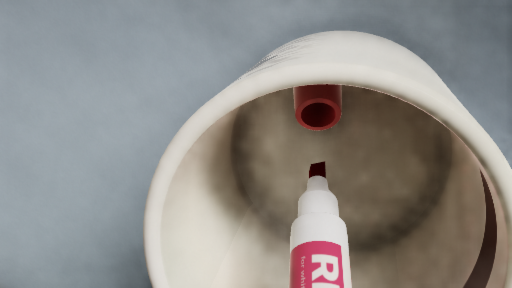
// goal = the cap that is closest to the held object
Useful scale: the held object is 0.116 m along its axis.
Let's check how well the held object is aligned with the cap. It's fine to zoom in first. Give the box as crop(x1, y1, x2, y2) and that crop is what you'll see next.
crop(190, 50, 410, 270)
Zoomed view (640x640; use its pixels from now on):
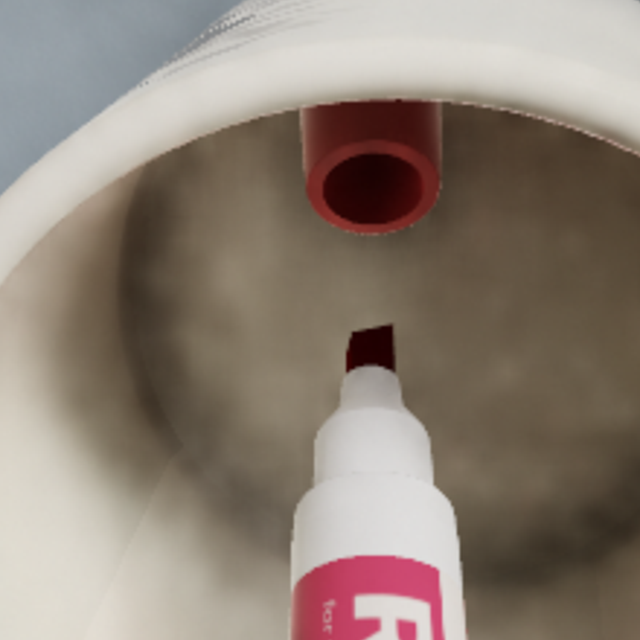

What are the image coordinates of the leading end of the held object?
[374, 332]

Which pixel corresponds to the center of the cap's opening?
[373, 189]

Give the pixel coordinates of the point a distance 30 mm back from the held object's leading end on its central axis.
[381, 565]

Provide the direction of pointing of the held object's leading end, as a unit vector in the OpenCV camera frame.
[0.06, -0.72, 0.70]

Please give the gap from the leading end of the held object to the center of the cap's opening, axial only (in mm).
24 mm

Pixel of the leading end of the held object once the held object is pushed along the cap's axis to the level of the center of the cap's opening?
[368, 179]

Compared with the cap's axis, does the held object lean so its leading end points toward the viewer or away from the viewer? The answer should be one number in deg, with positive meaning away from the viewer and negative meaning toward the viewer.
2

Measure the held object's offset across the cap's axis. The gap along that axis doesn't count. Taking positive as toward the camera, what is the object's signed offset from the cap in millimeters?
+2 mm
